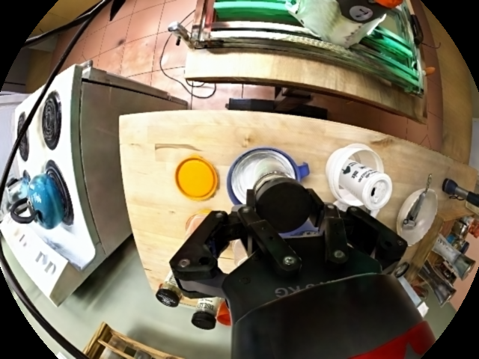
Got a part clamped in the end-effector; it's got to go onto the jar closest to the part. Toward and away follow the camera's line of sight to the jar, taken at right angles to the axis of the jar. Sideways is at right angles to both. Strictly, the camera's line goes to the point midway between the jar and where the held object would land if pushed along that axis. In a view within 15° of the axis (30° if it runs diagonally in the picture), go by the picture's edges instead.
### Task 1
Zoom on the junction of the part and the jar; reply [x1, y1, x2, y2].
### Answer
[240, 150, 340, 250]
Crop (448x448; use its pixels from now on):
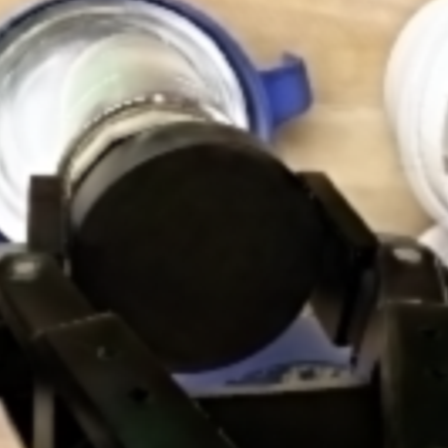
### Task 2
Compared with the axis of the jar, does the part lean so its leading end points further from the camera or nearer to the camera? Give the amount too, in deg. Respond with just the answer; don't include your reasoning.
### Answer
nearer, 2°
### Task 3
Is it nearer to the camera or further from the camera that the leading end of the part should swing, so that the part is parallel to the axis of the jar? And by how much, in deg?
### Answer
further, 2°
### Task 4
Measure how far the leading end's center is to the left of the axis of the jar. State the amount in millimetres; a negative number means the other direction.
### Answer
-4
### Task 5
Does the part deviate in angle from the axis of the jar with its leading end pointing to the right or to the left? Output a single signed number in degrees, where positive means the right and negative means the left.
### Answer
-2
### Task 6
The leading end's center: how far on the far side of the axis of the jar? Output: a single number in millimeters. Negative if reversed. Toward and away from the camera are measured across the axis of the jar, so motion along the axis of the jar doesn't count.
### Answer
-1
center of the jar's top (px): (162, 213)
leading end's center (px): (188, 238)
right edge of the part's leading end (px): (303, 199)
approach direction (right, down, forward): [0.09, -0.28, 0.96]
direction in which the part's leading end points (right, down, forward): [0.04, -0.30, 0.95]
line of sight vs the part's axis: 28°
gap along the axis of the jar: 17 mm
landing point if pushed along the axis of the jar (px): (177, 206)
